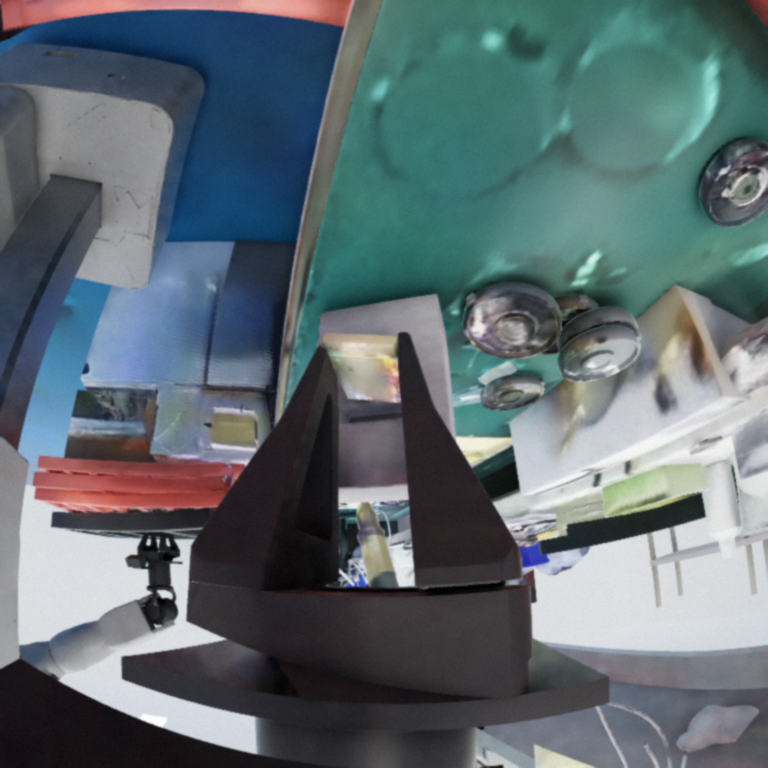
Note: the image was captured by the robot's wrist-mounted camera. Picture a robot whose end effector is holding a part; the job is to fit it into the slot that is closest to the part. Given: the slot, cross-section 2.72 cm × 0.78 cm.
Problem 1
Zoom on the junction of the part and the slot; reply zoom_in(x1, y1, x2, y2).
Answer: zoom_in(270, 280, 460, 470)
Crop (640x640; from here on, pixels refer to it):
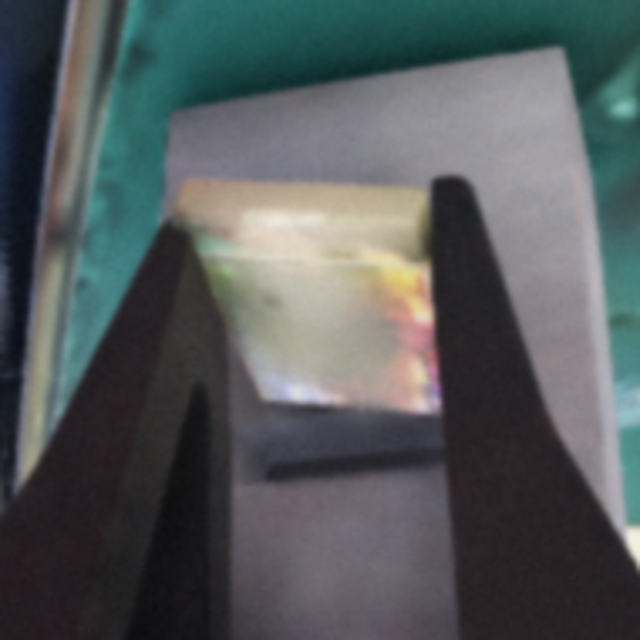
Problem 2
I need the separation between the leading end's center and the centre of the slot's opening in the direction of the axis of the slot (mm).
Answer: 6.7 mm
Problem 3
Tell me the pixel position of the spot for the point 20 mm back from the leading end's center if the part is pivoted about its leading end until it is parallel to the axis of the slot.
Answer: (316, 312)
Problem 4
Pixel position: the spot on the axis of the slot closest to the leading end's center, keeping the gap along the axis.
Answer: (323, 421)
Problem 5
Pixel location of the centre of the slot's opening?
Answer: (340, 443)
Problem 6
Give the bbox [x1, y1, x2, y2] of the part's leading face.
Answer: [261, 368, 479, 421]
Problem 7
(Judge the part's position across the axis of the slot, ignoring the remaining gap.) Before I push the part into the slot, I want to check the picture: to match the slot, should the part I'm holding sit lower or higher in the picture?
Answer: lower
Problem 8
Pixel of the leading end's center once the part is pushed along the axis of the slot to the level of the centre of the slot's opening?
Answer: (383, 417)
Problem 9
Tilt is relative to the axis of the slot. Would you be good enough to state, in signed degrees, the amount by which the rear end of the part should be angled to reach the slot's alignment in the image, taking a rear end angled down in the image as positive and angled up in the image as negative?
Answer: +8°
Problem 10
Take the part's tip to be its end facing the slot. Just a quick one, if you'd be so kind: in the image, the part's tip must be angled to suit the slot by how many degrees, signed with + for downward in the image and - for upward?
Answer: -8°
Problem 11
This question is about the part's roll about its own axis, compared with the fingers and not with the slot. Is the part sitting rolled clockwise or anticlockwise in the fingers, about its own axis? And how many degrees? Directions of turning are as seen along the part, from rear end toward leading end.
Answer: Clockwise, 12 degrees
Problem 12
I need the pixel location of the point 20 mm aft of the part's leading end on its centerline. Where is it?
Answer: (326, 286)
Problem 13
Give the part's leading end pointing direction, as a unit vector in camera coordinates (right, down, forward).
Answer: [0.19, 0.55, 0.81]
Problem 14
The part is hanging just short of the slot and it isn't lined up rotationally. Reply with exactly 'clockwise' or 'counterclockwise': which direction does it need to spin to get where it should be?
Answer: counterclockwise
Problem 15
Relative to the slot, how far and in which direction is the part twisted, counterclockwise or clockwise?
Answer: It's twisted 11° clockwise.
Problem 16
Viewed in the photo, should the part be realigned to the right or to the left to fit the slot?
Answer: Left
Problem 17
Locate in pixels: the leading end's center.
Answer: (368, 394)
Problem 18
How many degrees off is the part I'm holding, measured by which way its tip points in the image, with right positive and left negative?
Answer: -3°
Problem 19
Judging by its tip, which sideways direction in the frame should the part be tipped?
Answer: Right
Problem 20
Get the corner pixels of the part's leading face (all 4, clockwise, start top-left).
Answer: (271, 368), (479, 384), (471, 421), (261, 402)
